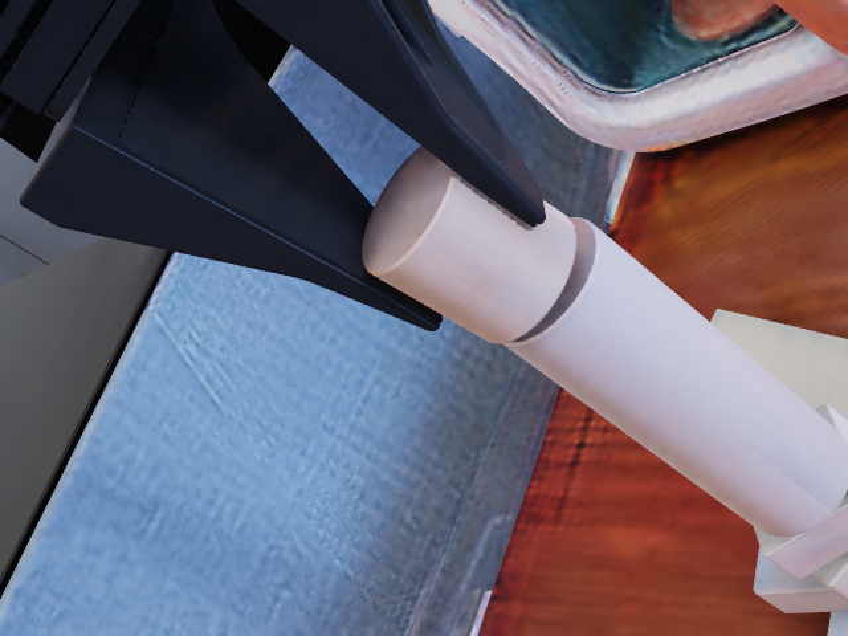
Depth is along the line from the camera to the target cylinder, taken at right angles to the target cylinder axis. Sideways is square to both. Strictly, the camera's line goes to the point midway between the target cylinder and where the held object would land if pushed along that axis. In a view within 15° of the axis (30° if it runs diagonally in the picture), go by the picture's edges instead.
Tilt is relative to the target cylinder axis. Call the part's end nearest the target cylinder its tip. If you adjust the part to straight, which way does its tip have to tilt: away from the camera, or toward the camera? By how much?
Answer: Away from the camera, 2 degrees

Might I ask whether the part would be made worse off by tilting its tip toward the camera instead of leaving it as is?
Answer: Yes

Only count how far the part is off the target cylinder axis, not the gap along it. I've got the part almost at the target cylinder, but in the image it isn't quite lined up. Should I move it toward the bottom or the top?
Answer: top

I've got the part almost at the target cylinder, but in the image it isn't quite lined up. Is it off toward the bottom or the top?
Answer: bottom

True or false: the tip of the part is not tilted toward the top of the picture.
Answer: False

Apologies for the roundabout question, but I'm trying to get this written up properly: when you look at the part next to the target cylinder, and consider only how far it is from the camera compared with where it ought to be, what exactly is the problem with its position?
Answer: It's too close to the camera
